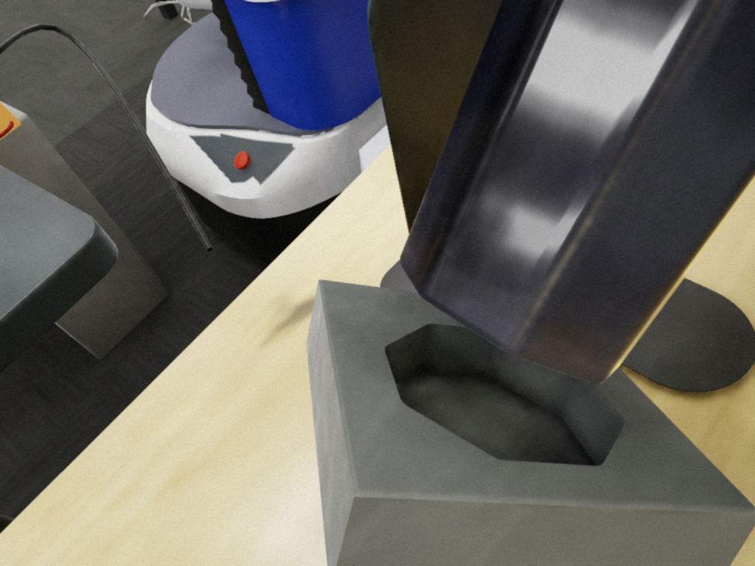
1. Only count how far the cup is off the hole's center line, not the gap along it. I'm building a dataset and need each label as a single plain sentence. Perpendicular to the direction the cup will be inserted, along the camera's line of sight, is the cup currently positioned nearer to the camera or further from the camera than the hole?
It is positioned further from the camera.
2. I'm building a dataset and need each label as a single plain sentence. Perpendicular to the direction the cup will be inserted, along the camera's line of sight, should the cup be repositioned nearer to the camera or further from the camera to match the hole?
It should be repositioned nearer to the camera.
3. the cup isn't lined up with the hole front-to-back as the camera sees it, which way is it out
back, away from the camera
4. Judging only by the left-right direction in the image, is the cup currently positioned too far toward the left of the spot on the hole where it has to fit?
Yes
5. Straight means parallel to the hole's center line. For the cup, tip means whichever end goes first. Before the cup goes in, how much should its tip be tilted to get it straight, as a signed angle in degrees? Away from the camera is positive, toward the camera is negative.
+9°
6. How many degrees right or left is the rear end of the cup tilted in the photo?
10° right.
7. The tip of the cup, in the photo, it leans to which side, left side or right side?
left
